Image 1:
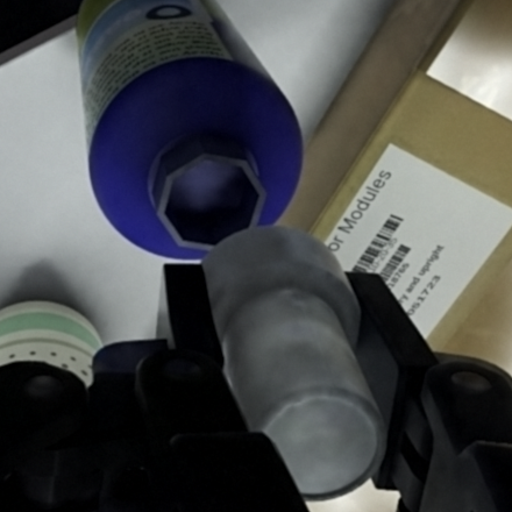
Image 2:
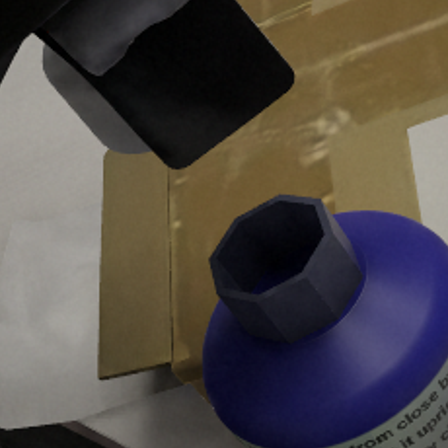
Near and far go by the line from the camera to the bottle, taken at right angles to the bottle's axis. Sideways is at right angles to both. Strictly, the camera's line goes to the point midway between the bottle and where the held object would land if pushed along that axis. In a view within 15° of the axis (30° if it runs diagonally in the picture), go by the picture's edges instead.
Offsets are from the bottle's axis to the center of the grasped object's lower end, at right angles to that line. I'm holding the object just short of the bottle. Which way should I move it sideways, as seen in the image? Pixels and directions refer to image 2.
Left.
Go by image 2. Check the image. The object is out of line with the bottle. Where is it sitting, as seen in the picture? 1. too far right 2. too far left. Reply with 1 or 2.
1
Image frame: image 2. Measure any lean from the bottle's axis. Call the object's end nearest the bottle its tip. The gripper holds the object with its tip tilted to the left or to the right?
The tip is tilted to the right.
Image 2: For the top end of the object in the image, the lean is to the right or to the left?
left
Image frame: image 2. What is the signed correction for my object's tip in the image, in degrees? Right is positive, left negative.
-3°
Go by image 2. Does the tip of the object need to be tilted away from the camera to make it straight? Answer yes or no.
no
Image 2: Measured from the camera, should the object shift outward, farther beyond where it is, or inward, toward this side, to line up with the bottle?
Inward
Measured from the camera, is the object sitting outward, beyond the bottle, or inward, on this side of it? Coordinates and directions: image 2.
Outward
